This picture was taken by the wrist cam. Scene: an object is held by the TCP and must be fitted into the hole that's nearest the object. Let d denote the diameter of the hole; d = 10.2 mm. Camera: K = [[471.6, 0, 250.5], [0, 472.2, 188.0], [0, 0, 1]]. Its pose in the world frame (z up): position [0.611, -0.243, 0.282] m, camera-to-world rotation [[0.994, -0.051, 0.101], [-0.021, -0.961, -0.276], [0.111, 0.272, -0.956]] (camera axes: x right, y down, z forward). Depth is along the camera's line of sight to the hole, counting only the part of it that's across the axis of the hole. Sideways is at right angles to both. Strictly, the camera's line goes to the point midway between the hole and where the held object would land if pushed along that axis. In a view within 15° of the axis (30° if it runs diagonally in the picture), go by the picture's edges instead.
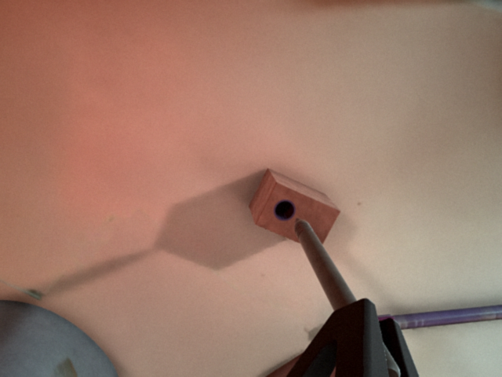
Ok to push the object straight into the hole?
Not yet. Tilt the object's rear end 4° to the far side, pivoting on its leading end. Move the object 3.3 mm left and 4.5 mm to the near side. Then slide it straight in.

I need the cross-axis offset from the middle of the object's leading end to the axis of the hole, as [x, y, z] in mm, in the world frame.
[-5.0, 2.3, 0.0]

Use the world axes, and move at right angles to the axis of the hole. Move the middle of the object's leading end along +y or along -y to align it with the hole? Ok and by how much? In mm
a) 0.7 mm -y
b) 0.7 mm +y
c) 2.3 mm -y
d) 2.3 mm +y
d

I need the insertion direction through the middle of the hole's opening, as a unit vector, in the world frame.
[0.00, 0.00, -1.00]

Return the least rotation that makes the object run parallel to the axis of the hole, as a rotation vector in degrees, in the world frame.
[3, 3, 0]
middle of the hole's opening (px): [284, 210]
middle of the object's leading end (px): [296, 218]
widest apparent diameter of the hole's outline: 19 px
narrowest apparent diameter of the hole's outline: 18 px
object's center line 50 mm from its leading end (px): [315, 251]
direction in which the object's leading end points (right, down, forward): [-0.06, -0.22, 0.97]
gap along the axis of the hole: 7.6 mm
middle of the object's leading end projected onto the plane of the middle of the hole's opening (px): [293, 213]
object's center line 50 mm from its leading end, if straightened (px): [320, 257]
